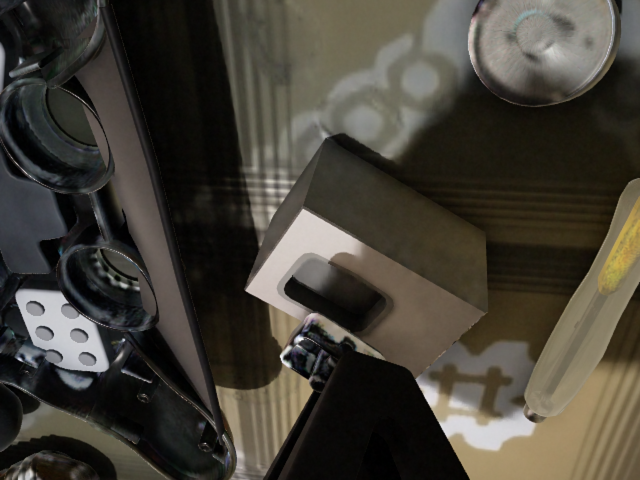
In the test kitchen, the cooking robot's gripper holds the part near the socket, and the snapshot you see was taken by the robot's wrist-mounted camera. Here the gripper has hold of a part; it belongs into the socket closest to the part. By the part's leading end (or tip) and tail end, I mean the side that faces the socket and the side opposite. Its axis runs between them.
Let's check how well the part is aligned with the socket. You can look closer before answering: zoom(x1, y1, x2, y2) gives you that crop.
zoom(260, 210, 500, 450)
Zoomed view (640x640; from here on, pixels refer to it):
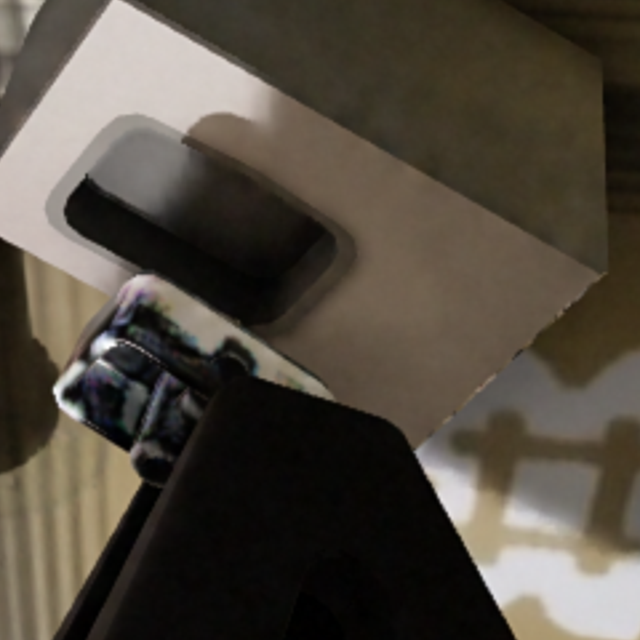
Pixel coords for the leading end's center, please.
(210, 364)
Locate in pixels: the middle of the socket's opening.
(201, 228)
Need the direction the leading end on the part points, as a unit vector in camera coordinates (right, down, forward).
[0.28, -0.56, 0.78]
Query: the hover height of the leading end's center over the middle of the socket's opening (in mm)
18.8
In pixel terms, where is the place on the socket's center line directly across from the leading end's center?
(165, 386)
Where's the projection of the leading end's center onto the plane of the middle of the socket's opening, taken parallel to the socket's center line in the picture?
(243, 205)
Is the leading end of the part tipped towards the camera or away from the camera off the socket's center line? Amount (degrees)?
0 deg
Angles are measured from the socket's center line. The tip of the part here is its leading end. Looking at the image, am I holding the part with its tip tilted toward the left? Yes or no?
No
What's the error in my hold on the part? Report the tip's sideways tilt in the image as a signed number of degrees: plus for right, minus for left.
7°
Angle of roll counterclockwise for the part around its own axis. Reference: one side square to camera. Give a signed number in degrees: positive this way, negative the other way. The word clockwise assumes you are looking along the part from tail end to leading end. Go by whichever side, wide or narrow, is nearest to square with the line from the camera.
-17
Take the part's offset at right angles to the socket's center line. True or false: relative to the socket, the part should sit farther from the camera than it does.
True
